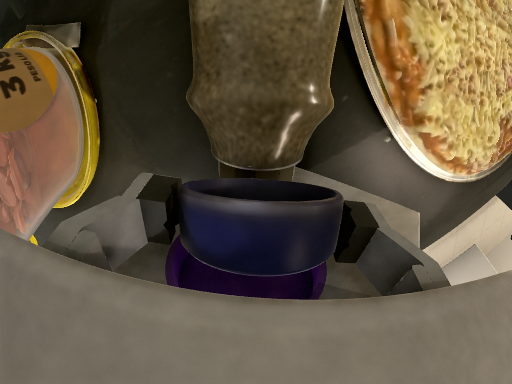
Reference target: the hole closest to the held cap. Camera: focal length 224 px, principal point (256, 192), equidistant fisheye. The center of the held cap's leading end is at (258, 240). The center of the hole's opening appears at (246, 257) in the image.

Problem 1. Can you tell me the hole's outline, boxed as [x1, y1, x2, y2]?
[172, 211, 319, 326]
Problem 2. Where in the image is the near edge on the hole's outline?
(241, 326)
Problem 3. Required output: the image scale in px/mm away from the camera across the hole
1.9
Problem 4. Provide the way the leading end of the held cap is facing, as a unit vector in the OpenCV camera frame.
[-0.05, 0.99, 0.15]
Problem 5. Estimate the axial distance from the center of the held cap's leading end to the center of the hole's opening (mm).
11 mm
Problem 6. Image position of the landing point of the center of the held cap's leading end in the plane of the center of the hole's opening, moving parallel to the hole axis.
(257, 259)
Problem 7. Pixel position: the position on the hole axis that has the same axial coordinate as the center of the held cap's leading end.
(246, 238)
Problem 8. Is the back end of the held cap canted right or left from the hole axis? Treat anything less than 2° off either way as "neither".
neither
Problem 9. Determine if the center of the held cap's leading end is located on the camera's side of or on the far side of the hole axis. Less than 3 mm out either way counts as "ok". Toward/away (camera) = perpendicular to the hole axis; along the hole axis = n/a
ok
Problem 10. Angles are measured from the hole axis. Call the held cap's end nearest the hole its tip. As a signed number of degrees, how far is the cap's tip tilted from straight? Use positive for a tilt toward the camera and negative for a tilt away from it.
+24.1°
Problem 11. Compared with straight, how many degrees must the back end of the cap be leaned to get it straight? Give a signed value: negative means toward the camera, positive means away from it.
-24.1°
